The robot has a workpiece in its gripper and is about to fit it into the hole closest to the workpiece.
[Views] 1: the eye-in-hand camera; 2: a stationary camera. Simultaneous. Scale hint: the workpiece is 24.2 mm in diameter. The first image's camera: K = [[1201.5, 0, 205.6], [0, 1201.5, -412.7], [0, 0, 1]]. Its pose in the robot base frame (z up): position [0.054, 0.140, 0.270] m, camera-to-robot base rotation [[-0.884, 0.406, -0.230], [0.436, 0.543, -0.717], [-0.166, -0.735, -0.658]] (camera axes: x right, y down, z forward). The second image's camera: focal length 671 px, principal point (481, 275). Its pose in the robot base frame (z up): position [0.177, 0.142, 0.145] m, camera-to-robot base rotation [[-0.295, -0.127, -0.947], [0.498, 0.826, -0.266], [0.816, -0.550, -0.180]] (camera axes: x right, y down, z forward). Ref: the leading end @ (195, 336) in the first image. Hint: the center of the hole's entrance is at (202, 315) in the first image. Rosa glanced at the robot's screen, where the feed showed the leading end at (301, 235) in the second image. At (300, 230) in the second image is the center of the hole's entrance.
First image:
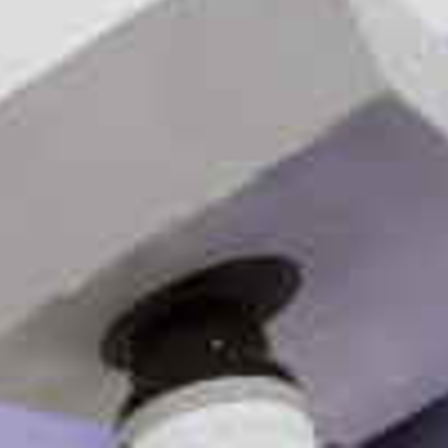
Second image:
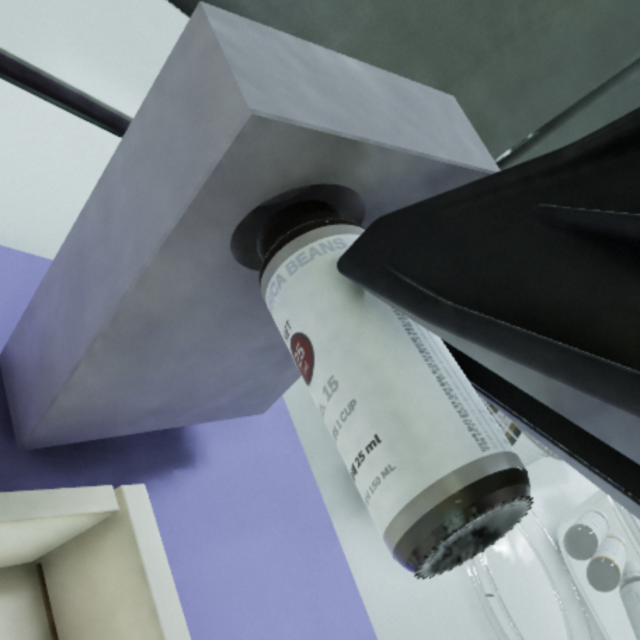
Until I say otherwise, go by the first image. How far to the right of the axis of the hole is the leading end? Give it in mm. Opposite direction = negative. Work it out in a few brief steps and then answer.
Leading end at (195, 336), hole at (202, 315)
Gap along the axis ≈ 2.1 mm
Pushed straight in, it lands at (190, 319)
Its miss has a component of 12.5 px left
Scale that way ≈ 7.75 px/mm
Offset = 12.5 / 7.75 = 1.6 mm
Final answer: -1.6

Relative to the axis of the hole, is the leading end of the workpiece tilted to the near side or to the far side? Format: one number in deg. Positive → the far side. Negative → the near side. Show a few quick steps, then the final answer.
If it were straight, the workpiece would be seen about 71° from end-on
It's seen about 64° from end-on
Its rear end leans 71 - 64 = 7° to the near side, so its leading end points to the far side
Final answer: +7

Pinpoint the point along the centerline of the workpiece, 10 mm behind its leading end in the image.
(209, 420)

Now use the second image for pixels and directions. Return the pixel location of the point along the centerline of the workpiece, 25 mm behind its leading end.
(351, 323)

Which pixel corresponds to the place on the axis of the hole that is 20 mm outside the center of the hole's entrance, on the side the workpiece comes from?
(336, 309)

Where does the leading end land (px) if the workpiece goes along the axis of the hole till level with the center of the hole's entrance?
(297, 227)
